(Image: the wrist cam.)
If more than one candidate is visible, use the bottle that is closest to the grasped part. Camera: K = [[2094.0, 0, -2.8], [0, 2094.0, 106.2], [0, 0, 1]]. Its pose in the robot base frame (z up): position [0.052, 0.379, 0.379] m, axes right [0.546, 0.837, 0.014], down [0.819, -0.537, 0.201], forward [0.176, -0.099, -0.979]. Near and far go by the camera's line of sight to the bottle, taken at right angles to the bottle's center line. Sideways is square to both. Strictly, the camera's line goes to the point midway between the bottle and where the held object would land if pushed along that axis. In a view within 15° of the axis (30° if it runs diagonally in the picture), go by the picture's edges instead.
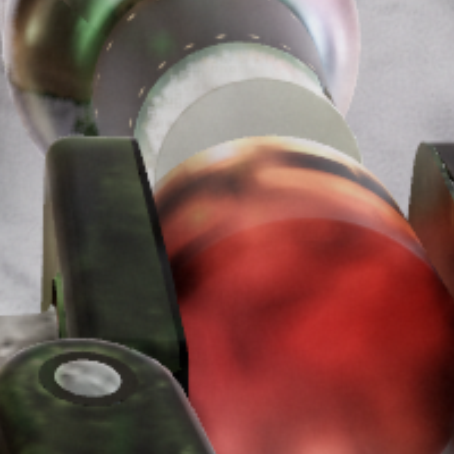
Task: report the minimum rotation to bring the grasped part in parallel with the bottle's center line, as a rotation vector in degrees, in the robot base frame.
[-1, -4, 0]
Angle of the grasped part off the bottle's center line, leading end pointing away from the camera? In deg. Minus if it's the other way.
-4
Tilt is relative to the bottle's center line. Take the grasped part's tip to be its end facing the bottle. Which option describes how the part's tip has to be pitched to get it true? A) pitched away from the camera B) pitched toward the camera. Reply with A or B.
A
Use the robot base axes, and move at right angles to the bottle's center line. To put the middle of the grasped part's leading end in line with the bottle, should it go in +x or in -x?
+x
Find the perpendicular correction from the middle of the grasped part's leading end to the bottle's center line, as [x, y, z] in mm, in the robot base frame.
[3.9, 3.5, 0.0]
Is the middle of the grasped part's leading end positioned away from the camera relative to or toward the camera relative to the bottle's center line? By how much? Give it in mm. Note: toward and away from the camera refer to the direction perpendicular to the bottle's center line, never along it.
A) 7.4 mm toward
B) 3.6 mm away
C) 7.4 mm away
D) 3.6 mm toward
D
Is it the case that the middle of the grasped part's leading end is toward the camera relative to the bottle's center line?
yes
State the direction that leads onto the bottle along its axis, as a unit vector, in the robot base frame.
[0.00, 0.00, -1.00]
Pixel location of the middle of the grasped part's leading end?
(263, 280)
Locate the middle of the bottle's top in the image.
(258, 181)
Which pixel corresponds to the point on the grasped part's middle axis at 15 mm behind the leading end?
(296, 350)
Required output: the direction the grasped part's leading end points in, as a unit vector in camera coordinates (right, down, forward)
[-0.04, -0.27, 0.96]
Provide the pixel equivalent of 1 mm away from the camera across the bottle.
9.6
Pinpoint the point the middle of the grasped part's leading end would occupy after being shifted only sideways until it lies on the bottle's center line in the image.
(324, 296)
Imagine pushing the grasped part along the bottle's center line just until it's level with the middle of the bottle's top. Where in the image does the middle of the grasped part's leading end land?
(209, 168)
